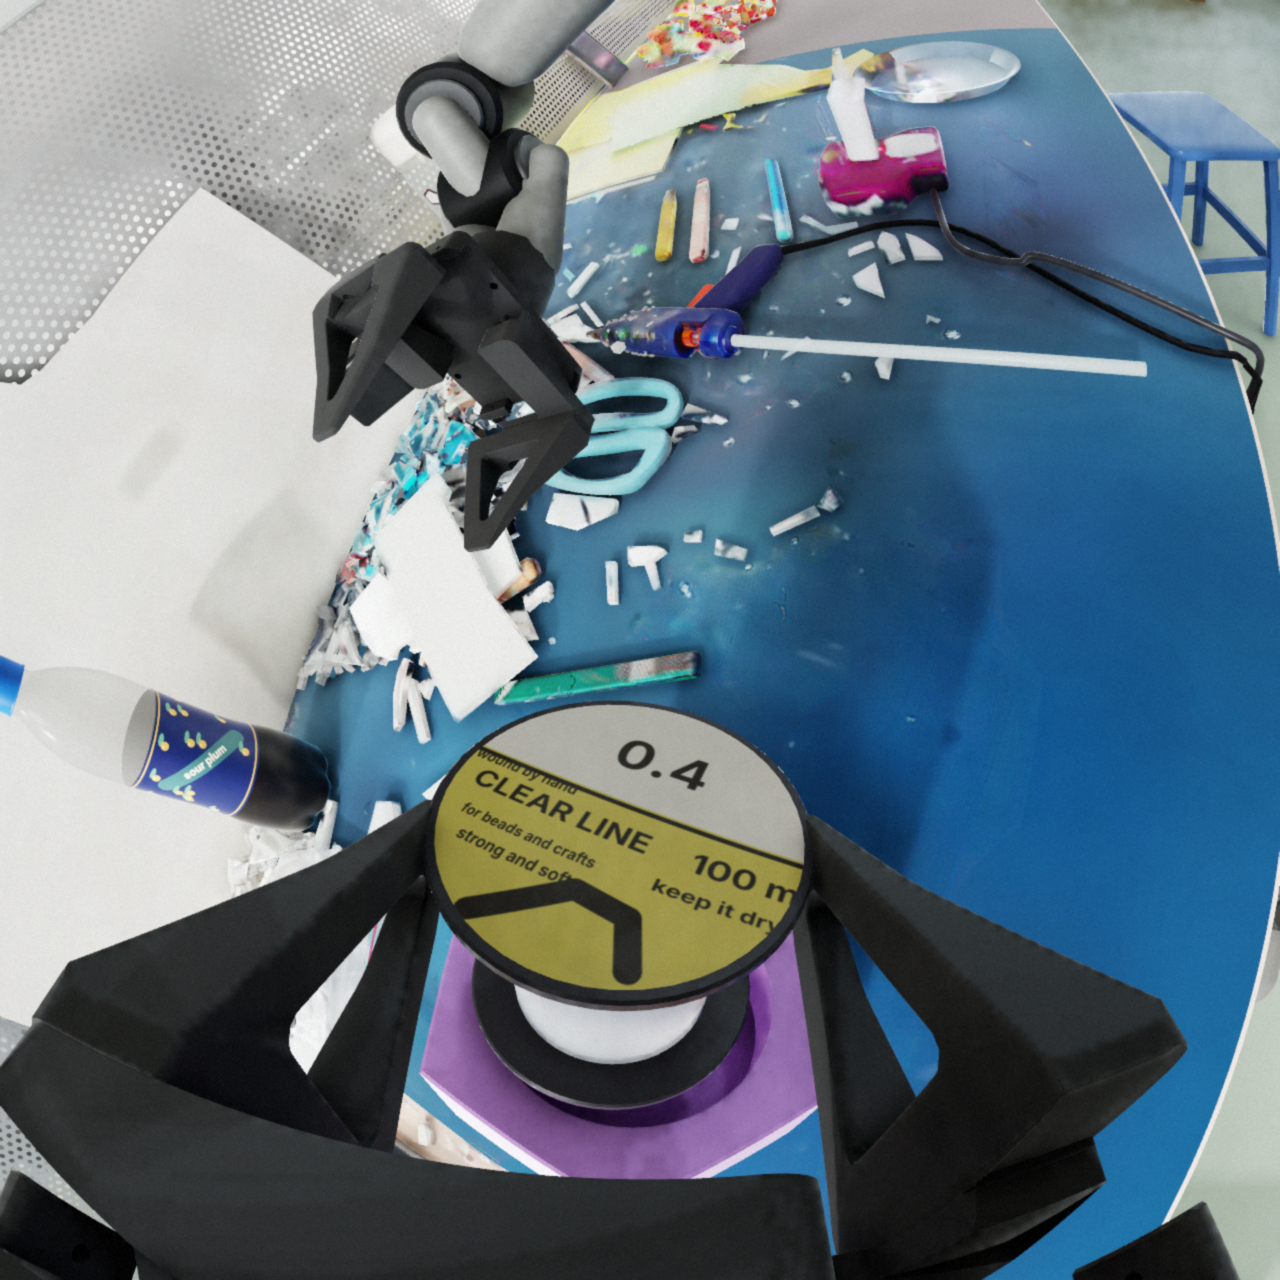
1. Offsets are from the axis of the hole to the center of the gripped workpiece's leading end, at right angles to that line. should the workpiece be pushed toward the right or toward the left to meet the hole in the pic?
toward the right
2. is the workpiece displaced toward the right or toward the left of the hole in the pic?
toward the left
